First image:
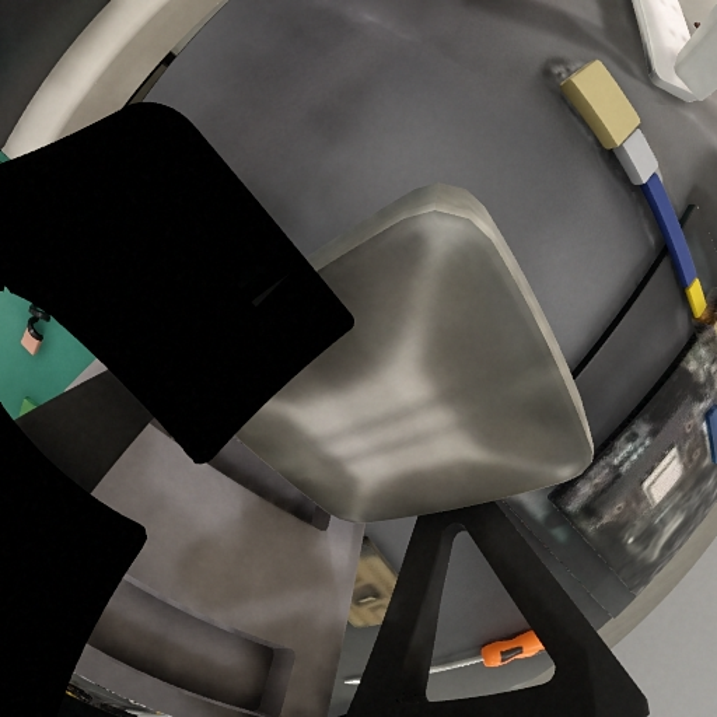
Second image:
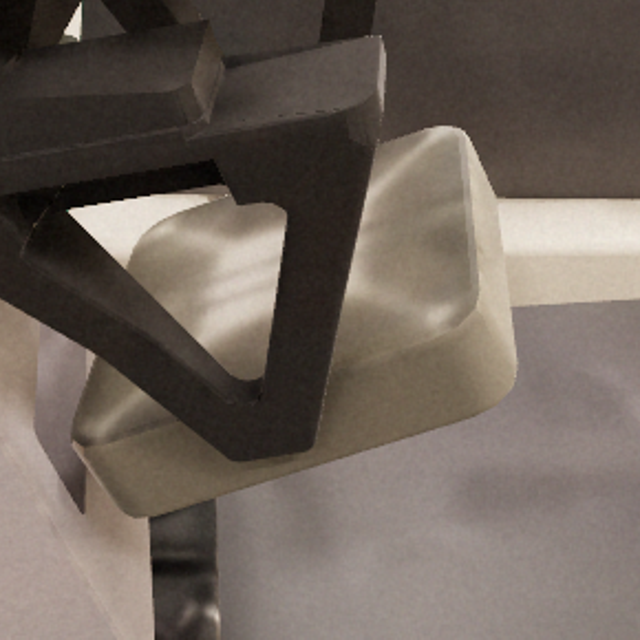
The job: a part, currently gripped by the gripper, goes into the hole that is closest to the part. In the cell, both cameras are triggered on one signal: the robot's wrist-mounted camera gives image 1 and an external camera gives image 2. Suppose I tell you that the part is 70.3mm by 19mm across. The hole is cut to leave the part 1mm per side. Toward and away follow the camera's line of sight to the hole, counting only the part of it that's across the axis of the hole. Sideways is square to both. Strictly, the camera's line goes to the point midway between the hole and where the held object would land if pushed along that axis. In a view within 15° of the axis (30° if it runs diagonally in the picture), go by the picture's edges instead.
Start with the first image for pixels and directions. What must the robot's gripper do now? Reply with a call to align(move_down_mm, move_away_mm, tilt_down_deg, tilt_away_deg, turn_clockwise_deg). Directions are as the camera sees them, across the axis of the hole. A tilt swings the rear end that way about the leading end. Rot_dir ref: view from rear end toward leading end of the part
align(-5.7, -3.9, -15, 1, 0)
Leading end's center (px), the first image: (276, 439)
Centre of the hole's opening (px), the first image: (238, 448)
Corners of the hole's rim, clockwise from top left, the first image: (158, 356), (339, 480), (326, 533), (119, 400)
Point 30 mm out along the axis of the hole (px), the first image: (288, 398)
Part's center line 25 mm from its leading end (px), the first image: (343, 416)
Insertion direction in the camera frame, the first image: [-0.63, 0.57, 0.53]
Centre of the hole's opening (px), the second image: (63, 357)
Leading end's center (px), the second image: (125, 362)
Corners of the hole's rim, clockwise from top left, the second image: (46, 225), (87, 300), (84, 520), (33, 432)
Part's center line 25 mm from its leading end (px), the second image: (243, 323)
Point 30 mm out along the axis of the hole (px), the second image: (209, 299)
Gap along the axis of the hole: 0.012 m
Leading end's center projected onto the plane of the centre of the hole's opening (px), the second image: (67, 384)
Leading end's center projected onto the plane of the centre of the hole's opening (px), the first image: (258, 454)
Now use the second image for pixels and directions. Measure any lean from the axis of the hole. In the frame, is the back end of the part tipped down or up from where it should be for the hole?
down
